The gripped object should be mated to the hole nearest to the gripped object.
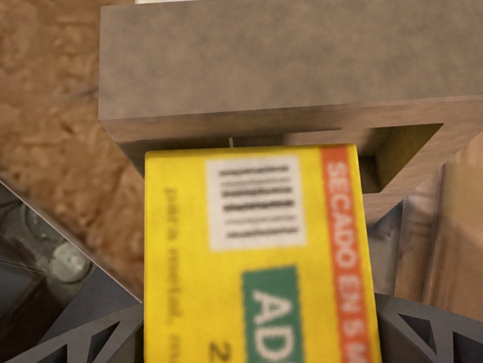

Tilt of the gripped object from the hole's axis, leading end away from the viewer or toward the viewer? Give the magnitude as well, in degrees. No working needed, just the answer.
0°
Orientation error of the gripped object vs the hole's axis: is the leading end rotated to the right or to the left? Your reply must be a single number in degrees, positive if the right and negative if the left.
0
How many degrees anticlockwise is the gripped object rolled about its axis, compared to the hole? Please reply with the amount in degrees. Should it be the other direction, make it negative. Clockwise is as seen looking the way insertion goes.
-1
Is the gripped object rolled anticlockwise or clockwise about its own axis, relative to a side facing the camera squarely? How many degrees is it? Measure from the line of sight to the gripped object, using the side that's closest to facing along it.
Clockwise, 1°
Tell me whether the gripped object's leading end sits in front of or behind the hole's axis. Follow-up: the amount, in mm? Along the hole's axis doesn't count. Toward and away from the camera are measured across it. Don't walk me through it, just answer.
In front, 4.8 mm
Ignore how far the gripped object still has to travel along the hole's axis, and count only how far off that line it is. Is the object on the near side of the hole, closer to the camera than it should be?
Yes
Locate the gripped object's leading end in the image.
[249, 180]
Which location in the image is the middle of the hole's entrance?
[320, 171]
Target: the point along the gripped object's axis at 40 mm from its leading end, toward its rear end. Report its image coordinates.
[262, 353]
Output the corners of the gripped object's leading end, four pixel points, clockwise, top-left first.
[144, 149], [354, 135], [318, 200], [180, 209]
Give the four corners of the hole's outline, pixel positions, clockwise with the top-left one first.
[228, 137], [445, 122], [379, 192], [238, 202]
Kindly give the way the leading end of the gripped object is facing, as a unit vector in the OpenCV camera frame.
[-0.07, -0.95, 0.30]
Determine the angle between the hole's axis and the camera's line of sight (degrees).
74°
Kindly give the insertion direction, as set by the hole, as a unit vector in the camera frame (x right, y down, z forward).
[-0.07, -0.95, 0.30]
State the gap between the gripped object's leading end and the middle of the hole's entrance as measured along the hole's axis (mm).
2.1 mm
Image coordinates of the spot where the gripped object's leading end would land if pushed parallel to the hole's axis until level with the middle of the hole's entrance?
[249, 172]
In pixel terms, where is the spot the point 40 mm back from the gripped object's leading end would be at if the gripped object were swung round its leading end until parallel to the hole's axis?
[261, 353]
